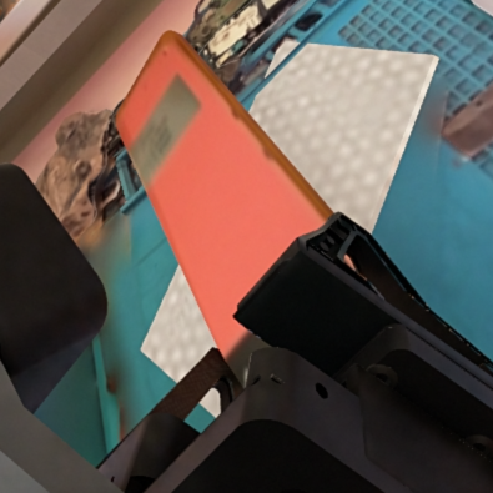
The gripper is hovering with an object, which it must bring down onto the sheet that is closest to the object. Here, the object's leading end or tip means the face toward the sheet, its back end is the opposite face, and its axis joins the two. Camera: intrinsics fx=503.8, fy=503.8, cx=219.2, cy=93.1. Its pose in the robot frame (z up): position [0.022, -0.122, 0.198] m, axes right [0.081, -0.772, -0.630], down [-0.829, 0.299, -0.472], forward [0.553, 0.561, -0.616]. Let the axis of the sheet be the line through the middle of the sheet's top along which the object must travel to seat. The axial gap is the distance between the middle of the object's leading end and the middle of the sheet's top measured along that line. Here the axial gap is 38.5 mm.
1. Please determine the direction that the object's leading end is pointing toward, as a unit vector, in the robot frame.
[0.27, -0.08, -0.96]
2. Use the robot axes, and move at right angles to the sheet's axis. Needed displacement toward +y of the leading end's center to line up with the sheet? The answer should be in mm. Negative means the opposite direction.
-7.3
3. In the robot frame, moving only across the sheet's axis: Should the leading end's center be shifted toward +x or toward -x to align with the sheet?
+x
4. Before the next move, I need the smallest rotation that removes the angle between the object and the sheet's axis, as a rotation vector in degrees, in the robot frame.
[5, 15, 0]
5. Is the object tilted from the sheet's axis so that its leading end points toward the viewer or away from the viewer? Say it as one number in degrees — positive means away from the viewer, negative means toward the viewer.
+5
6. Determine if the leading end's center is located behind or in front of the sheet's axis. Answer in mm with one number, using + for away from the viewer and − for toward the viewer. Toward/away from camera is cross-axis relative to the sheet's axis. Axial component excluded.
+3.6
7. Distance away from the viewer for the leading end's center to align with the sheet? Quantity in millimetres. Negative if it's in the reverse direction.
-3.6
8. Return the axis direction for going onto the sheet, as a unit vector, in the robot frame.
[0.00, 0.00, -1.00]
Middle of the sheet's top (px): (278, 207)
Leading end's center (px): (213, 191)
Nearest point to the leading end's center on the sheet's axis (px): (227, 177)
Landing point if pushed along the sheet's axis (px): (264, 219)
